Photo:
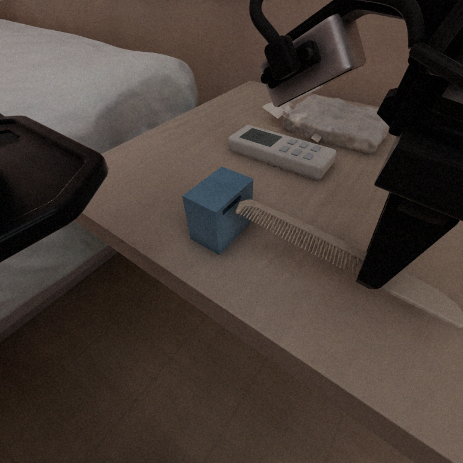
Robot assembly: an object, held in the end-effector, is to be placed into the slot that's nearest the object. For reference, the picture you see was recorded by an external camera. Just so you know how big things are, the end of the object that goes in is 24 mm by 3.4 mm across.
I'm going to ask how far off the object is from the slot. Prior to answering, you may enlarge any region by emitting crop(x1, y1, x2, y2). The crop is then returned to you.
crop(190, 150, 360, 320)
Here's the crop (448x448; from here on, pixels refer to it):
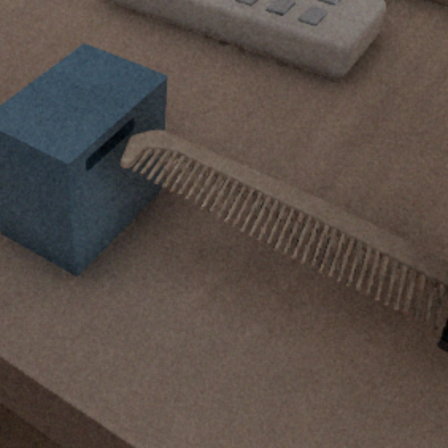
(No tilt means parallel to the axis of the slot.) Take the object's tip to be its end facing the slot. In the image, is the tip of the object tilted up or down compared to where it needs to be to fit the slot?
up
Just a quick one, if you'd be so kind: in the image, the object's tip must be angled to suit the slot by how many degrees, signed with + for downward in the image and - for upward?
+3°
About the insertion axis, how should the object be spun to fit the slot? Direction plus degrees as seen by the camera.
CCW 9°
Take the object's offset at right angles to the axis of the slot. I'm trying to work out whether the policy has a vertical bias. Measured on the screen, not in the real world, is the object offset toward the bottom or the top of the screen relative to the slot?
Top
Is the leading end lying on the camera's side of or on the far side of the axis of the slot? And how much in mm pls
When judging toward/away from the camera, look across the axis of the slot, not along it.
0.8 mm to the camera's side
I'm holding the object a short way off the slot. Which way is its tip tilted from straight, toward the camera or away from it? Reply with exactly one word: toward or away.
toward
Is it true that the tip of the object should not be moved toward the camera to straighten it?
Yes
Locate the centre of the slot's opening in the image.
[111, 143]
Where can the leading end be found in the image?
[129, 139]
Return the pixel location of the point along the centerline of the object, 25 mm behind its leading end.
[200, 175]
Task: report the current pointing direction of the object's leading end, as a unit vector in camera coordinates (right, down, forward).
[-0.82, -0.46, 0.33]
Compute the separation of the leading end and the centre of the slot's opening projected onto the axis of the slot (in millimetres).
5.8
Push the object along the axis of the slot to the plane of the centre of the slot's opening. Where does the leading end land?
[114, 132]
